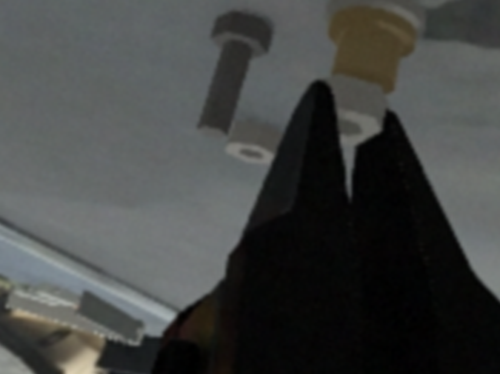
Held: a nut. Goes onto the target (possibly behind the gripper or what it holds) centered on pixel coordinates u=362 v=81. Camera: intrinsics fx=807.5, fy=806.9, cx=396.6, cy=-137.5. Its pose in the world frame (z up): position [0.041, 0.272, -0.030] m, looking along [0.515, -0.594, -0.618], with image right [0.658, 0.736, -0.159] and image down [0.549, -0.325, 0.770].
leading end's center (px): [349, 95]
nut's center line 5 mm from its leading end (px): [343, 127]
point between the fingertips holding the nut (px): [344, 92]
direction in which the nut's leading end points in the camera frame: [0.14, -0.72, 0.68]
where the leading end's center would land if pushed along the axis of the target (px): [352, 79]
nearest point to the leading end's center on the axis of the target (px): [359, 97]
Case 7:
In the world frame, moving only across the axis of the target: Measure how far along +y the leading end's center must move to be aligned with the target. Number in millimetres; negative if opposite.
+0.9
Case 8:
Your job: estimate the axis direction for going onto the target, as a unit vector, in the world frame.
[0.00, 0.00, -1.00]
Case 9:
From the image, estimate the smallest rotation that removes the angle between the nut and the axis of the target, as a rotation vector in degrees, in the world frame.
[4, 3, 0]
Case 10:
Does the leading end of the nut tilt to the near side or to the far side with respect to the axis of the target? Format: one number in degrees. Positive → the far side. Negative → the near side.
+5
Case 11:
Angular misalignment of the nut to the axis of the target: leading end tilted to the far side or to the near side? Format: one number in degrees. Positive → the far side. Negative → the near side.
+5
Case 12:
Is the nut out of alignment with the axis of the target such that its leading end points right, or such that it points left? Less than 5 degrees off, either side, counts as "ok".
ok
